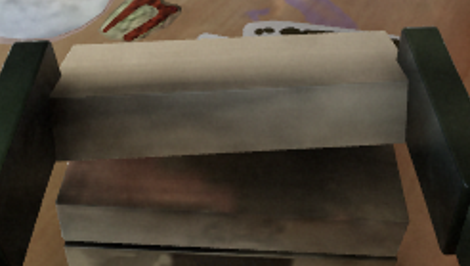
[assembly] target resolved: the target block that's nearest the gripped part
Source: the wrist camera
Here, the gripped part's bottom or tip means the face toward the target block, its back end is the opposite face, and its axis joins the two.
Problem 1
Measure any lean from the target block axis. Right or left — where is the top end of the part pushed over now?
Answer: It is pushed over to the left.

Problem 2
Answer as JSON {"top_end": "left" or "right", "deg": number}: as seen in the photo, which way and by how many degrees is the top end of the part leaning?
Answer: {"top_end": "left", "deg": 6}

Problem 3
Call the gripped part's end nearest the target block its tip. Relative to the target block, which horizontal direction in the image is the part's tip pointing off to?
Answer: Right

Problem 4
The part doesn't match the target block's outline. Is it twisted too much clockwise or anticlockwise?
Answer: anticlockwise

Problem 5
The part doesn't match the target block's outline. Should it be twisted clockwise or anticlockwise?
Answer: clockwise

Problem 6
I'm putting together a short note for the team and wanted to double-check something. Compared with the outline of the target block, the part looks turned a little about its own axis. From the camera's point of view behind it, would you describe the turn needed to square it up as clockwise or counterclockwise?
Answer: Clockwise

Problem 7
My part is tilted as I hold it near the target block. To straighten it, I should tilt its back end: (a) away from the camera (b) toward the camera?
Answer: b

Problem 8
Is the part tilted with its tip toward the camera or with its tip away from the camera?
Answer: It's tilted 20° with its tip toward the camera.

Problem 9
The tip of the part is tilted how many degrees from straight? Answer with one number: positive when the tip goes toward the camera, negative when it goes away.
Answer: +20°

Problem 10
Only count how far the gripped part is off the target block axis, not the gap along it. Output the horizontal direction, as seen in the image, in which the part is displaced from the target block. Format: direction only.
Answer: left

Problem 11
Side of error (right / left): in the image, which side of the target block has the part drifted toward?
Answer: Left

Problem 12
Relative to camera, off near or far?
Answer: Far
